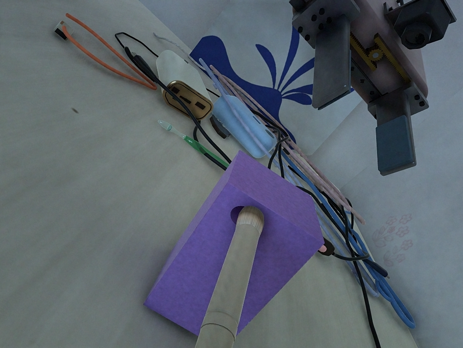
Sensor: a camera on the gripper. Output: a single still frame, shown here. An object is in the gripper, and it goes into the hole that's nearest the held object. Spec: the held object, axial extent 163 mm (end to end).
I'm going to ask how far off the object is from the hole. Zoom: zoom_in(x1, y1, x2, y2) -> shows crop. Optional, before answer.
zoom_in(180, 170, 290, 280)
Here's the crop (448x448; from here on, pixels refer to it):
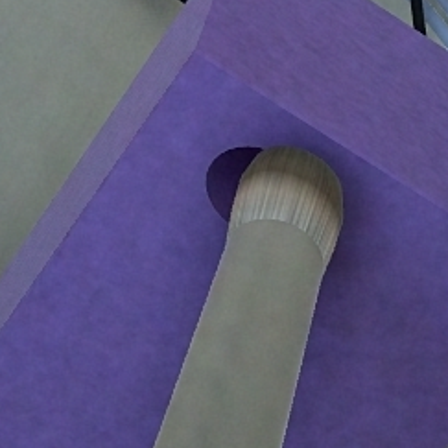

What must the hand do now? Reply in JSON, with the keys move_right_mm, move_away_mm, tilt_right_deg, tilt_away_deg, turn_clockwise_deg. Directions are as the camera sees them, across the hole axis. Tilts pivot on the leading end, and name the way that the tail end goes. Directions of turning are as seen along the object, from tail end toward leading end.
{"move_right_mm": -3.5, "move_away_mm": 3.6, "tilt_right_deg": 5, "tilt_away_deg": -8, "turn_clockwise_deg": 0}
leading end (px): (300,171)
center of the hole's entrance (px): (258,192)
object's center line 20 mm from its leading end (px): (257,314)
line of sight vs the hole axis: 30 deg
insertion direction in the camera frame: [0.13, -0.36, 0.92]
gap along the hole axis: 0.9 mm
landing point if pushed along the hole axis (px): (300,166)
